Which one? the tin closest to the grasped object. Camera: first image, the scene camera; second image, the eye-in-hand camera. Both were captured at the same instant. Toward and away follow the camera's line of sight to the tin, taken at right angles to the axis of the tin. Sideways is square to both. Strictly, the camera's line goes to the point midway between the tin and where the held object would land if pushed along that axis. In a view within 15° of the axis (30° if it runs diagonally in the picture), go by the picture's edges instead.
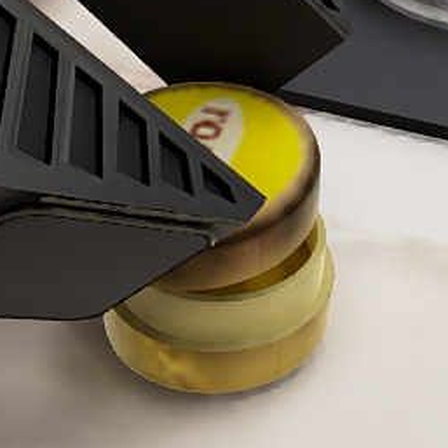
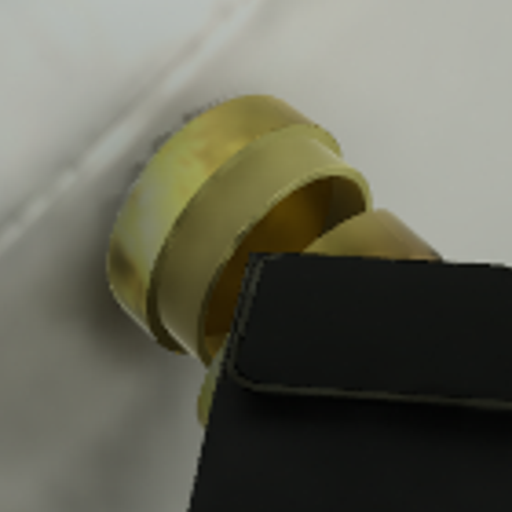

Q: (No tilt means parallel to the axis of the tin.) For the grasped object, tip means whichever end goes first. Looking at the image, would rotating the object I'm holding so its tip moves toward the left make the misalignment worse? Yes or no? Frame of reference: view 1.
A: No
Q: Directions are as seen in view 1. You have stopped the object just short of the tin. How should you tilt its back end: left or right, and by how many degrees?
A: Right, 4°
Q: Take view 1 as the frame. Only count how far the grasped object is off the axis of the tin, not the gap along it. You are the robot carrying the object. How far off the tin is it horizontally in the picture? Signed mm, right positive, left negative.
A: -3.0 mm
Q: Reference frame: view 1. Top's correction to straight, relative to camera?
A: 7° away from the camera.
